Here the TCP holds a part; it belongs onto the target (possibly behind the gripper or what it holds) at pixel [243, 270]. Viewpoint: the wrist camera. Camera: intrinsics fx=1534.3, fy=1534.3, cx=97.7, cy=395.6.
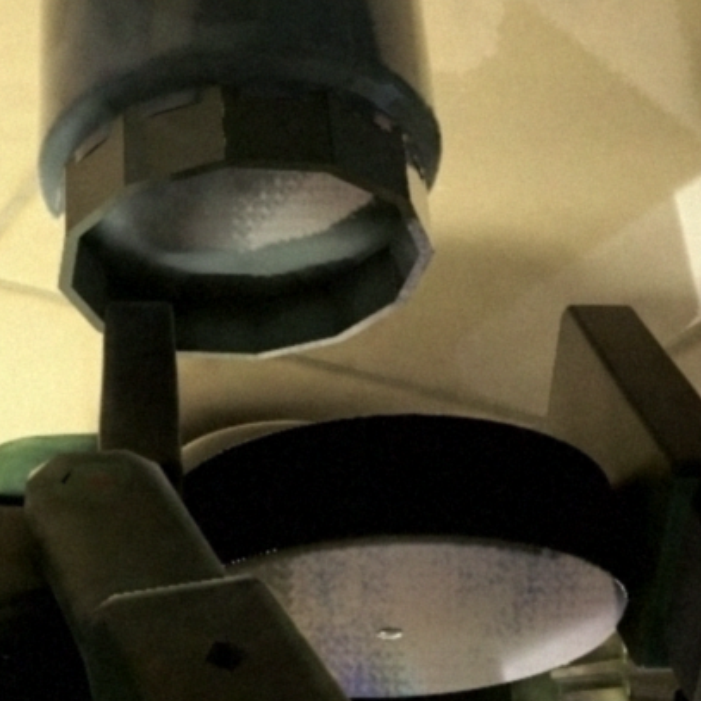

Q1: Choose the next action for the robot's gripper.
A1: Shift the part 11.6 mm left and 10.1 mm closer to the camera. Then slide it straight on.
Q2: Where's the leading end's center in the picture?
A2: [380, 514]
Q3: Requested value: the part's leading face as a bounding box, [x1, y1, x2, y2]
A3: [159, 411, 611, 594]
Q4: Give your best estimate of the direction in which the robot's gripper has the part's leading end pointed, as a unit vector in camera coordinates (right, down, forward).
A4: [0.02, -0.88, 0.47]
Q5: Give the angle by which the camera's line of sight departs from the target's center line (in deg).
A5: 58 degrees
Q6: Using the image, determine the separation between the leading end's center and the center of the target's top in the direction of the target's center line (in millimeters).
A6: 23.7 mm
